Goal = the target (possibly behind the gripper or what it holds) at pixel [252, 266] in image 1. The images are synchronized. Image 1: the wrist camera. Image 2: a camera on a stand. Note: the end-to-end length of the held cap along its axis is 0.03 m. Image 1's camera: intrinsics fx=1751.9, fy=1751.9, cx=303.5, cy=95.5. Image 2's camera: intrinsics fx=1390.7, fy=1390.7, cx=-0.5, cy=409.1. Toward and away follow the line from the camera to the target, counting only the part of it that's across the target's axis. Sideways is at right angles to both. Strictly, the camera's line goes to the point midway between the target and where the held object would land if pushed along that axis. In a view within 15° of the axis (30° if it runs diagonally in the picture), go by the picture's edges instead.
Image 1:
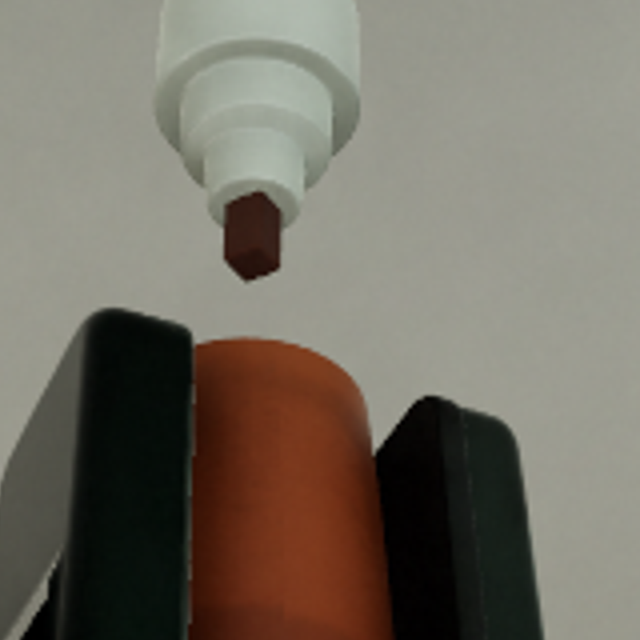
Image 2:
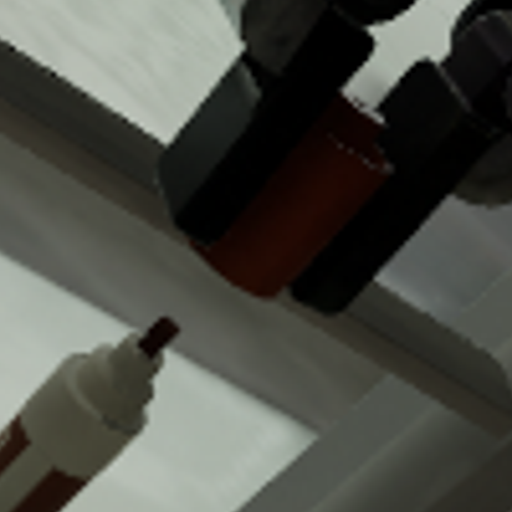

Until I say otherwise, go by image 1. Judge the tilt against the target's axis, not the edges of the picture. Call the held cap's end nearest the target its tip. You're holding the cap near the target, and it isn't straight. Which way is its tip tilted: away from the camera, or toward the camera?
away
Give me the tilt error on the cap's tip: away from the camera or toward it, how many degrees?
Away from the camera, 5°
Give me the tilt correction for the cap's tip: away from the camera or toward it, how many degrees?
Toward the camera, 5°
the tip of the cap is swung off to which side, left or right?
left
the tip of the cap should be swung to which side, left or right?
right
